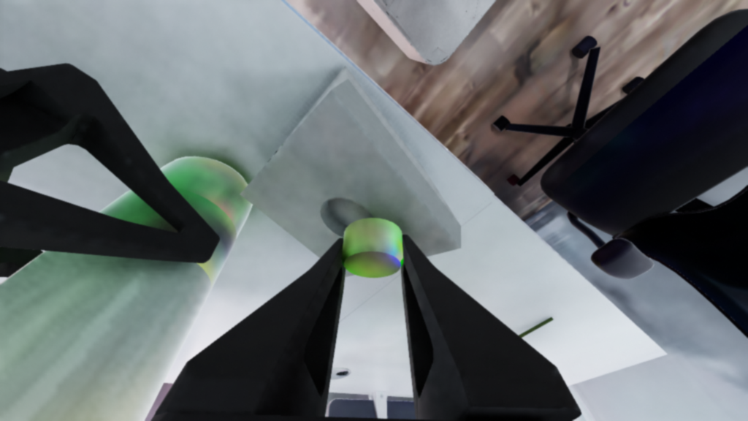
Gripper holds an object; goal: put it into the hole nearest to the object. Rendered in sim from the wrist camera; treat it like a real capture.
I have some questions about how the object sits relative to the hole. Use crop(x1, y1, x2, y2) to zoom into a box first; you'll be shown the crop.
crop(230, 90, 460, 320)
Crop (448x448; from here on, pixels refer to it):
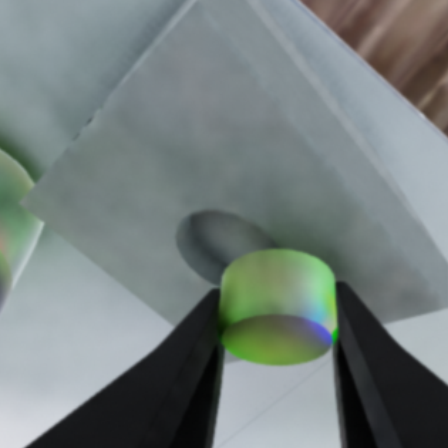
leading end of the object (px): (278, 284)
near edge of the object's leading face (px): (297, 250)
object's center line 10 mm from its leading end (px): (277, 317)
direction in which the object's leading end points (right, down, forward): [0.02, -0.76, 0.65]
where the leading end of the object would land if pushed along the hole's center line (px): (287, 259)
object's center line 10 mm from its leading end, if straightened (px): (267, 313)
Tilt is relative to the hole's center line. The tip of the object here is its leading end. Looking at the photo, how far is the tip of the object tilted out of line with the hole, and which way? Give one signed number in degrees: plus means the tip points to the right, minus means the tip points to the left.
-16°
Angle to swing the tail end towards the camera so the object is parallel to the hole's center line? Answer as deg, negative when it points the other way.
+1
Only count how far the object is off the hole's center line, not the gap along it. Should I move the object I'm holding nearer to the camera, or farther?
I should move it farther.
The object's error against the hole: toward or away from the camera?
Toward
